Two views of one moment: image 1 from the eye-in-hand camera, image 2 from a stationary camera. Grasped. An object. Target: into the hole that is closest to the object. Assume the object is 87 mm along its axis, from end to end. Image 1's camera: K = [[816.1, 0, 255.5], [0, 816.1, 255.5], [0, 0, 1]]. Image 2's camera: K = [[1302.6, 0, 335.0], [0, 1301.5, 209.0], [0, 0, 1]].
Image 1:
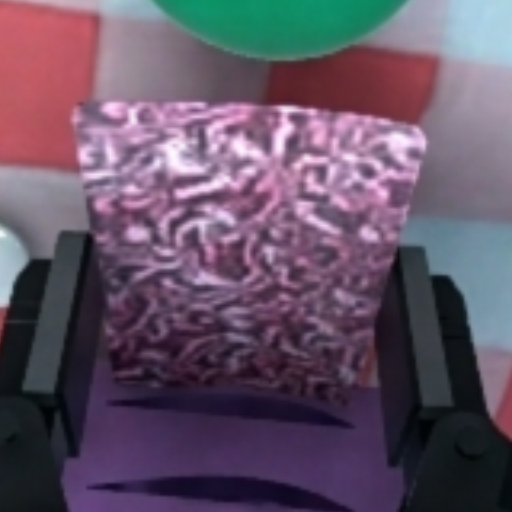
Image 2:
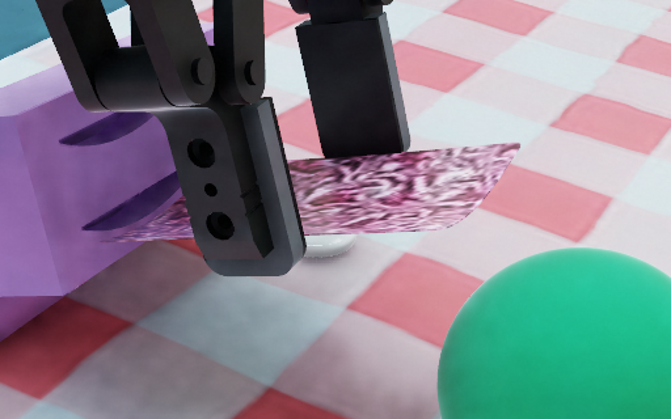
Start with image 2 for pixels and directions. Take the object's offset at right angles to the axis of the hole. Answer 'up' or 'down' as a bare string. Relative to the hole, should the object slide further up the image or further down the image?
up
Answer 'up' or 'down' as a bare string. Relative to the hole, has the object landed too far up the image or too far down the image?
down
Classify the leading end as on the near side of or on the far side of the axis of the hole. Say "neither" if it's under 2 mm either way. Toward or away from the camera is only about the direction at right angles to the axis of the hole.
neither
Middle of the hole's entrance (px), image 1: [230, 404]
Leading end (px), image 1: [233, 392]
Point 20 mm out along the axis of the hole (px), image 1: [234, 358]
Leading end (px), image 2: [160, 207]
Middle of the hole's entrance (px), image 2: [154, 197]
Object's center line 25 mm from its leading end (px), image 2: [246, 202]
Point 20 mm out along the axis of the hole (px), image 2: [222, 193]
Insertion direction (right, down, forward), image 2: [-0.88, 0.04, 0.47]
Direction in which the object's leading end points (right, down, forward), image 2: [-0.89, 0.05, 0.46]
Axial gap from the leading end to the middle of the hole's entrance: 1.4 mm
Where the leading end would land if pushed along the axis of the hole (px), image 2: [156, 207]
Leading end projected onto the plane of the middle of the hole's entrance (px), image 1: [233, 395]
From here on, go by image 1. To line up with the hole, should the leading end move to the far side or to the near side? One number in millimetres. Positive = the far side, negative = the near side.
-2.7
